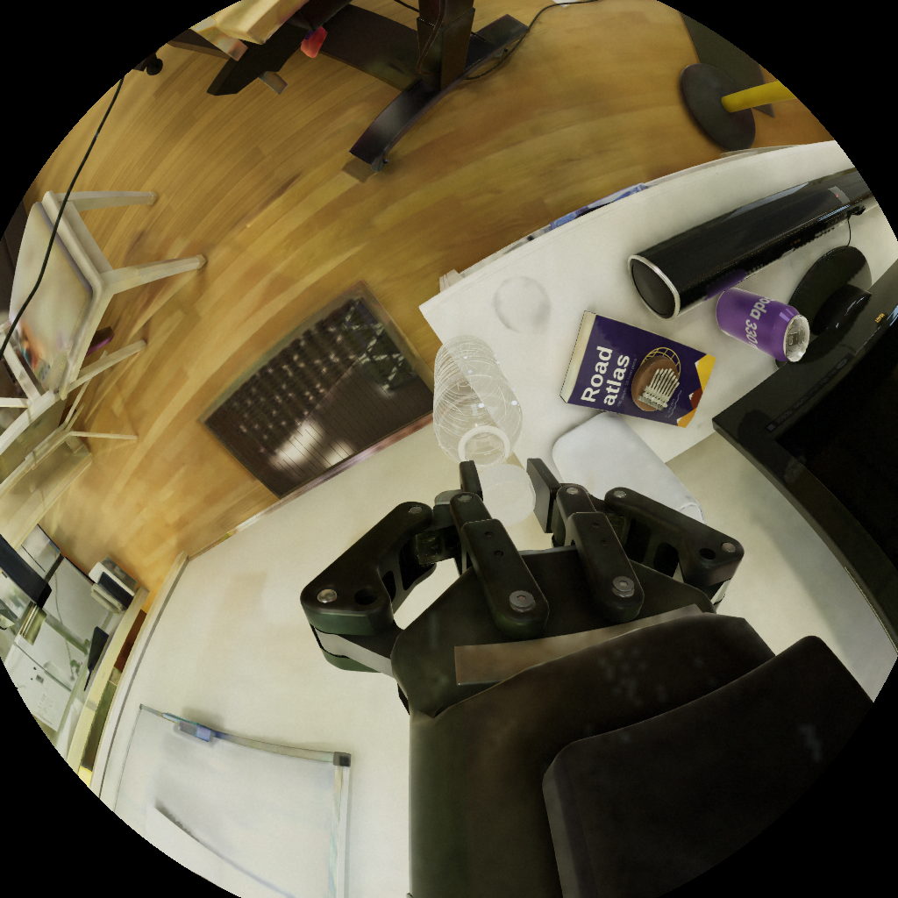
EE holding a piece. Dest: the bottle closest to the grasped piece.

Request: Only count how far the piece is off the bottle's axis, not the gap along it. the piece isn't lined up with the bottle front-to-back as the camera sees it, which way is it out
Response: forward, toward the camera

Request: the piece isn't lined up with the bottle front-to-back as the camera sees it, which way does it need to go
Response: back, away from the camera

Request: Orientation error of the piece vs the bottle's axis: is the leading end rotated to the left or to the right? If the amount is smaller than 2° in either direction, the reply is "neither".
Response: neither

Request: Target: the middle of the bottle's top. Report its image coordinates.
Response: (486, 461)

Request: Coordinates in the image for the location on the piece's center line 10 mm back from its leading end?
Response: (505, 501)

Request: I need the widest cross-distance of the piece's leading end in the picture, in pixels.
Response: 59 px

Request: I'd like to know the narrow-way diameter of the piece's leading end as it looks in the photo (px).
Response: 45 px

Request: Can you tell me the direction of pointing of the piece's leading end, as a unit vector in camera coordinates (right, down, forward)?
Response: [-0.03, -0.53, 0.85]

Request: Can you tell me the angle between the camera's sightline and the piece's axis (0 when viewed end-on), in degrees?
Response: 40°

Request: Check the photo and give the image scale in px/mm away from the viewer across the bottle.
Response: 1.4

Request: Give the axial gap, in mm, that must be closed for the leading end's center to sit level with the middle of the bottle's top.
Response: 32.5 mm

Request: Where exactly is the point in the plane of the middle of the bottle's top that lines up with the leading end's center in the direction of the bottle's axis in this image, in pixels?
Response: (493, 451)

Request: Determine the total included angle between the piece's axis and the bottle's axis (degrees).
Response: 0°
